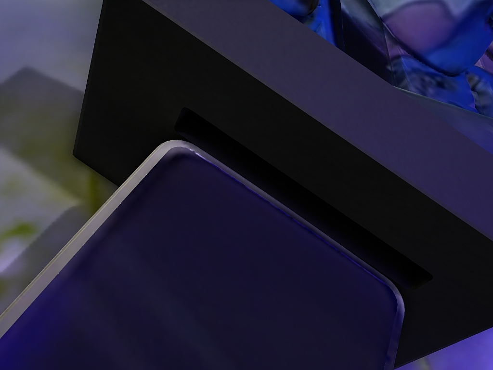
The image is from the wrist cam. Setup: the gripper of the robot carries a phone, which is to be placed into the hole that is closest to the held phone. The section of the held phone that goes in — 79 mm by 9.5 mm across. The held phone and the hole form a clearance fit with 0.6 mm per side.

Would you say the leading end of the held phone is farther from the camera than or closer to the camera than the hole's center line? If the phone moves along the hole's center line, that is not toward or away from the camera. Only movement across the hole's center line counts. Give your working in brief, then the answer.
Leading end at x=286, y=218, hole at x=301, y=201
Gap along the axis ≈ 1.8 mm
Pushed straight in, it lands at x=288, y=214
Its miss has a component of 17.3 px farther from the camera
Scale that way ≈ 2.37 px/mm
Offset = 17.3 / 2.37 = 7.3 mm
Answer: Farther

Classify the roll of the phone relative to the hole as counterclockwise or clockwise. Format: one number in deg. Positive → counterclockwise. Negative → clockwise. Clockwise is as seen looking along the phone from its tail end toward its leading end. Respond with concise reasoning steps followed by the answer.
Across its leading end, its midline runs from x=182, y=147 to x=388, y=289
Matched to the hole, that would run from x=181, y=148 to x=389, y=288
So it's rolled about 1° clockwise
Answer: -1

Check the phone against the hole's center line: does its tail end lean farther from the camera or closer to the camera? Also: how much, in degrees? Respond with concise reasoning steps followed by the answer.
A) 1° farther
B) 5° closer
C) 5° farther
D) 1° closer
If it were straight, the phone would be seen about 51° from end-on
It's seen about 46° from end-on
Its tail end leans 51 - 46 = 5° closer to the camera, so its leading end points farther from the camera
Answer: B

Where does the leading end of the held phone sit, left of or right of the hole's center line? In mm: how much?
Left, 1.3 mm

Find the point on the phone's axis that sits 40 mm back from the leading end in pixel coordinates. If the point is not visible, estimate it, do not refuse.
x=227, y=333

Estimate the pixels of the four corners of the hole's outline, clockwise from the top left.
x=183, y=104, x=436, y=277, x=410, y=292, x=172, y=129

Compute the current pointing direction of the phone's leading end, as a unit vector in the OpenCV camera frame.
[0.38, -0.60, 0.71]

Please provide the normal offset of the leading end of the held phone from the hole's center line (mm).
7.4 mm
